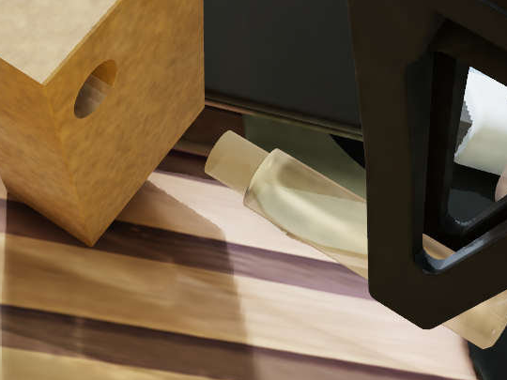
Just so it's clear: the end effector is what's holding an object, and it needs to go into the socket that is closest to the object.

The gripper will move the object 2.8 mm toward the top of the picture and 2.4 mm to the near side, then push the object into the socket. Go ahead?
Not yet. That move goes the wrong way. Move the object 2.8 mm toward the bottom of the picture and 2.4 mm to the near side. Then slide it straight in.
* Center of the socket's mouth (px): [95, 89]
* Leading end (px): [218, 151]
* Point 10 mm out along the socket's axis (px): [132, 113]
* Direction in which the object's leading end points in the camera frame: [-0.84, -0.50, 0.20]
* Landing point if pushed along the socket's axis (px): [105, 80]
